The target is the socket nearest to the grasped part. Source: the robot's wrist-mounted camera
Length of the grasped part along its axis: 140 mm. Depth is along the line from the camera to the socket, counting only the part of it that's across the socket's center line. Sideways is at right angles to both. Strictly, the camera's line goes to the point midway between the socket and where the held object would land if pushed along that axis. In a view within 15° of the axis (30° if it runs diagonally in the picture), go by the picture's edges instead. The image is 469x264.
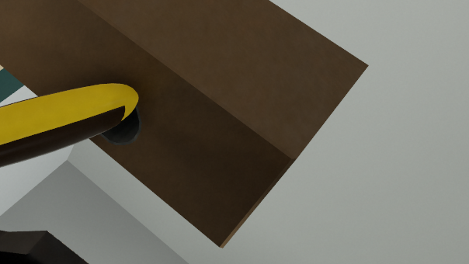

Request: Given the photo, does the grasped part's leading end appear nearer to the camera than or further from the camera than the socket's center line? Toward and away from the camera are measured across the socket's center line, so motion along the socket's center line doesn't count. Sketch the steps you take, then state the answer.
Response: Leading end at (133, 98), socket at (114, 117)
Gap along the axis ≈ 2.1 mm
Pushed straight in, it lands at (138, 94)
Its miss has a component of 33.1 px nearer to the camera
Scale that way ≈ 3.52 px/mm
Offset = 33.1 / 3.52 = 9.4 mm
Final answer: Nearer
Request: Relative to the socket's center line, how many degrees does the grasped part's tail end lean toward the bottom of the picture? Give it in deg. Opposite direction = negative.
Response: -18
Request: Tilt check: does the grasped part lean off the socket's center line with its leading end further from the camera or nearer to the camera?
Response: Nearer
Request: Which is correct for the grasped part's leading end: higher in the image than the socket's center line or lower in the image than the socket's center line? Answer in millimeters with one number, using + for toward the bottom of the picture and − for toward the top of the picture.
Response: -0.5
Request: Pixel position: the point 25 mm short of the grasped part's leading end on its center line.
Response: (30, 128)
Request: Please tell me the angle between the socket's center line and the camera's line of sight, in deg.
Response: 45°
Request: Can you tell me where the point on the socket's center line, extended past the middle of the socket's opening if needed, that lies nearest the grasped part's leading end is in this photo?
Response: (109, 121)
